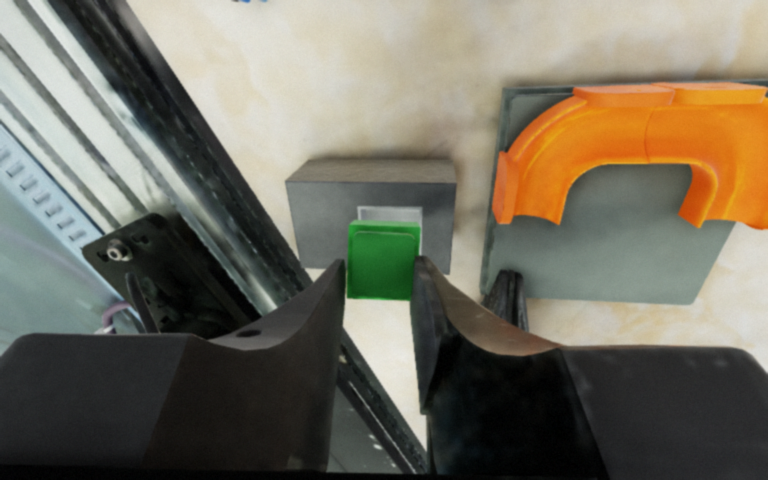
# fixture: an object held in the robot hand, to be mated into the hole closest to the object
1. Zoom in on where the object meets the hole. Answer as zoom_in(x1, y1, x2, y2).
zoom_in(280, 150, 470, 340)
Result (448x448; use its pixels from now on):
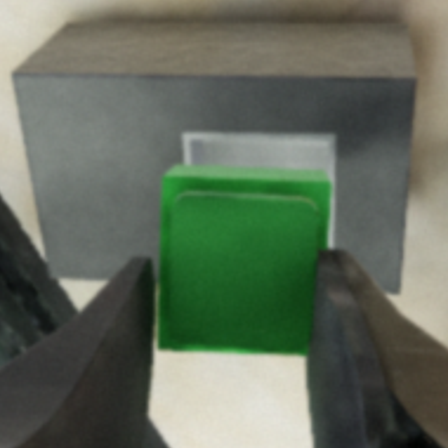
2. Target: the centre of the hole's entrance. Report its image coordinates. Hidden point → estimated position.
(260, 205)
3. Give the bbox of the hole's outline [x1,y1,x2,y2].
[189, 137, 328, 268]
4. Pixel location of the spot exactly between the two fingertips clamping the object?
(242, 243)
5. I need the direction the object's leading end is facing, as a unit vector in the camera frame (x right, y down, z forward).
[0.01, -0.16, 0.99]
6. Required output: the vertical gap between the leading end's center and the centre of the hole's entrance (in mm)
23.6 mm
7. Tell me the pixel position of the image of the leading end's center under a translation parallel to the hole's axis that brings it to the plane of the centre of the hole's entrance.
(259, 189)
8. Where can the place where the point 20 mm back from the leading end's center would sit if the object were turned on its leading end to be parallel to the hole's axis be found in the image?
(231, 304)
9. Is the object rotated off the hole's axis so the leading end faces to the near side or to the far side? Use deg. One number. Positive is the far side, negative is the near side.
21.2
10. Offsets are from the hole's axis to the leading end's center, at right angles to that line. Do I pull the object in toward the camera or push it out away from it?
Push it out away from the camera, 3.8 mm.
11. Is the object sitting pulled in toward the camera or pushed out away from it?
Pulled in toward the camera, 3.8 mm.
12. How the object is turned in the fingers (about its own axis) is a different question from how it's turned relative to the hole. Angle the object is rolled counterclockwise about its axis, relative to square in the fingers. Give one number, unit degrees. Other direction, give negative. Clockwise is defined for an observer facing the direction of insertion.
-3.0
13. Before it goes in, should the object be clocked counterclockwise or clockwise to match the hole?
counterclockwise
